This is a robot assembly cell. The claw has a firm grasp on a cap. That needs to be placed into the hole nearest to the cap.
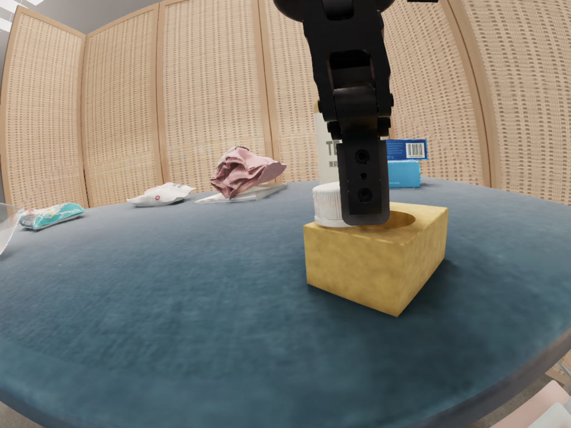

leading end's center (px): (348, 217)
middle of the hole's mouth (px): (379, 218)
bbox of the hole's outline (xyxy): [343, 210, 415, 229]
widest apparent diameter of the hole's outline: 72 px
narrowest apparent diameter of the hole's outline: 19 px
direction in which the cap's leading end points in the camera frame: [0.15, 0.97, 0.20]
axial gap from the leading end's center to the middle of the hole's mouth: 1.5 mm
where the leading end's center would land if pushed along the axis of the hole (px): (348, 219)
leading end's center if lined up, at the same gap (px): (379, 215)
